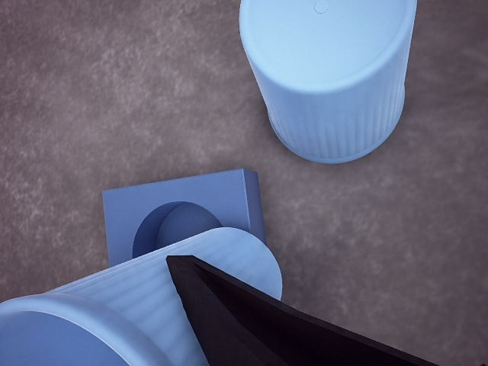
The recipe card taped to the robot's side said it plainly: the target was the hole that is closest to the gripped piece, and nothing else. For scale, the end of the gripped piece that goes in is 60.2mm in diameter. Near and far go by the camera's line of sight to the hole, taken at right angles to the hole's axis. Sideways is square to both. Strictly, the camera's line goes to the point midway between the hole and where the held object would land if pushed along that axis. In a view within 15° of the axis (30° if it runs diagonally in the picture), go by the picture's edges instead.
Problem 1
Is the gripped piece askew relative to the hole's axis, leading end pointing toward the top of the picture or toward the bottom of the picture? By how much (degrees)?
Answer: Up, 8°
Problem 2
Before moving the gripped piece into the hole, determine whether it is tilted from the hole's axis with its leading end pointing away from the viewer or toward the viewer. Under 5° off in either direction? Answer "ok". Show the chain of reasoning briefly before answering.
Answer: Leading end at (232, 276)
50 mm back along its center line: (182, 329)
If it were straight, that would be at (191, 306)
The difference has a component of 20.2 px away from the viewer
At about 2.32 px/mm, that's 20.2 / 2.32 = 8.7 mm
Its rear end leans asin(8.7 / 50) = 10° that way, so its leading end points toward the viewer
Final answer: Toward
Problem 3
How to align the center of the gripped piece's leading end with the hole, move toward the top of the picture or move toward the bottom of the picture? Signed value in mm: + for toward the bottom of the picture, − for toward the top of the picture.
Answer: -22.5
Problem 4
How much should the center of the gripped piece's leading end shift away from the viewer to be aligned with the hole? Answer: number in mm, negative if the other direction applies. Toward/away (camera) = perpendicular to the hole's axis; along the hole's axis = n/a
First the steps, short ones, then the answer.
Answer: Leading end at (232, 276), hole at (180, 256)
Gap along the axis ≈ 6.4 mm
Pushed straight in, it lands at (236, 274)
Its miss has a component of 43.6 px toward the viewer
Scale that way ≈ 1.66 px/mm
Offset = 43.6 / 1.66 = 26.3 mm
Final answer: 26.3
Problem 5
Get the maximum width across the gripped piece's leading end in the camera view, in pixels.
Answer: 105 px
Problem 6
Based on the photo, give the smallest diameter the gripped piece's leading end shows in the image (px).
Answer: 88 px
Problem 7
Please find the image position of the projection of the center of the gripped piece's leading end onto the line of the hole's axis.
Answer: (174, 258)
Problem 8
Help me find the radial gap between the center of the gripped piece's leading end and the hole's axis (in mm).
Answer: 34.6 mm
